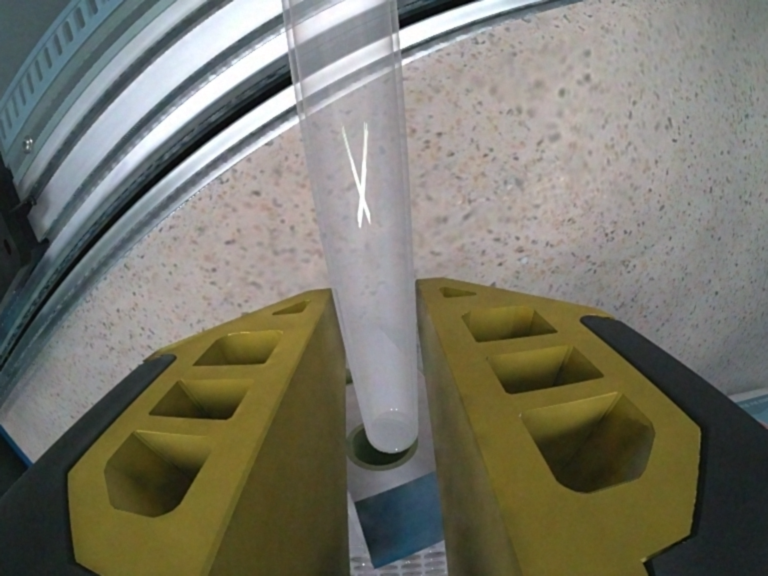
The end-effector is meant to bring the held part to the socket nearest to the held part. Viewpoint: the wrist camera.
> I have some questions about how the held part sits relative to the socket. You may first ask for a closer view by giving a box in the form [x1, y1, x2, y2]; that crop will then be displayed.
[290, 250, 540, 500]
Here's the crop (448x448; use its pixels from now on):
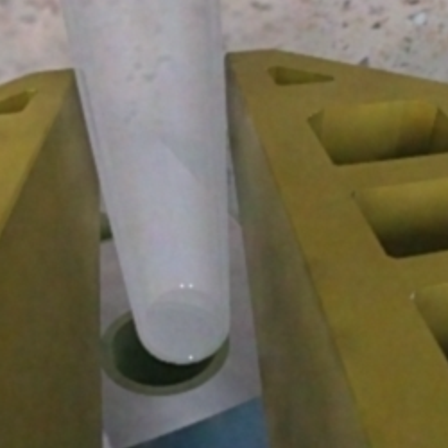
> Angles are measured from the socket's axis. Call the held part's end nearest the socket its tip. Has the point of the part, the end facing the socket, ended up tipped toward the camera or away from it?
Away from it
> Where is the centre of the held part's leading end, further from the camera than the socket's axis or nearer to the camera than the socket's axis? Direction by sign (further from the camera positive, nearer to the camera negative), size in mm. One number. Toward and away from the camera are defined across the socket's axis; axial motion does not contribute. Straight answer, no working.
-0.3
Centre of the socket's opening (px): (163, 345)
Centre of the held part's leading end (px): (183, 323)
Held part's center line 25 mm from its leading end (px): (170, 227)
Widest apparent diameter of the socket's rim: 108 px
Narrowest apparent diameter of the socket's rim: 76 px
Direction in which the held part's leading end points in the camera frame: [0.08, 0.79, 0.61]
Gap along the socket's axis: 5.0 mm
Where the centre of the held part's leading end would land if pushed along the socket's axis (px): (185, 344)
